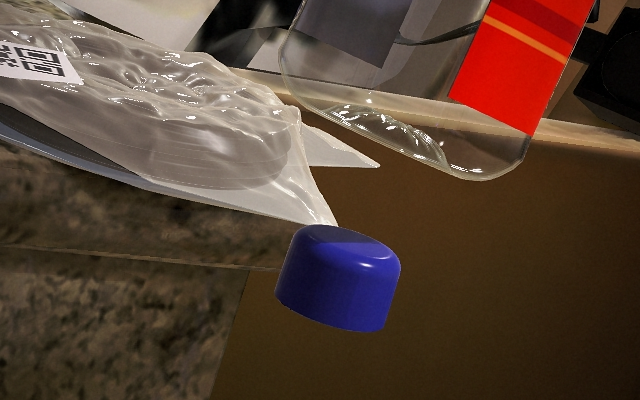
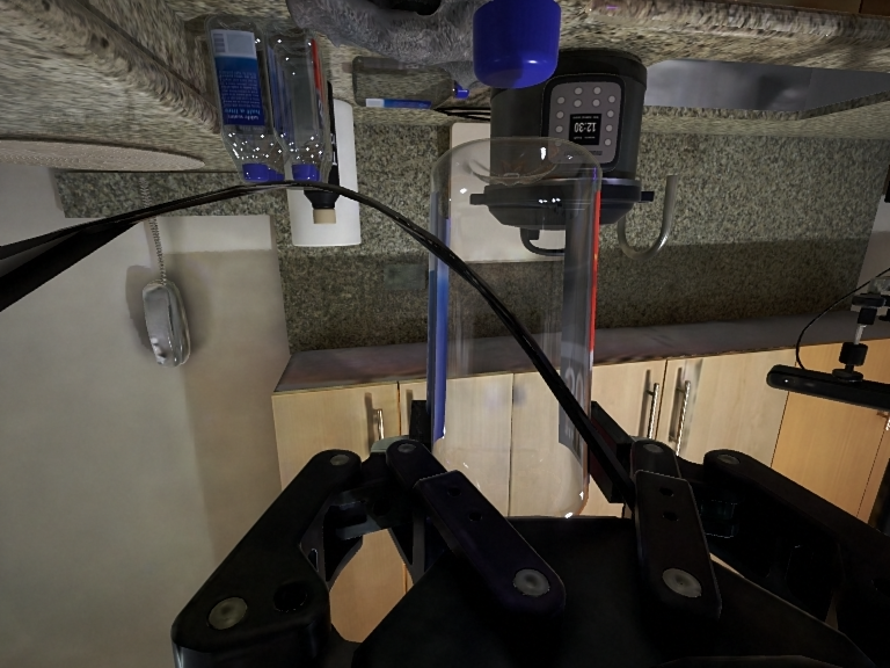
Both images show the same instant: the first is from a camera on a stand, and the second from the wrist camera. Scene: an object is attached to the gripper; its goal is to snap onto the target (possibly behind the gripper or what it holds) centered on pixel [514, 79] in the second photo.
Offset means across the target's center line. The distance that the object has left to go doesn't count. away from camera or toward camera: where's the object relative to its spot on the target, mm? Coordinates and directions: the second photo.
toward camera, 0.8 mm
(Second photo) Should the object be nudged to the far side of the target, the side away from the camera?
Yes
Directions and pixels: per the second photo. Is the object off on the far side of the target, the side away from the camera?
No
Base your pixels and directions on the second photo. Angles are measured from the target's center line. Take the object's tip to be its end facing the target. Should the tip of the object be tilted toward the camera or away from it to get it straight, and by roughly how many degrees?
Toward the camera, 13°
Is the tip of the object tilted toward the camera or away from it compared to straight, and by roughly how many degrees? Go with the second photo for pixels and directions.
Away from the camera, 13°
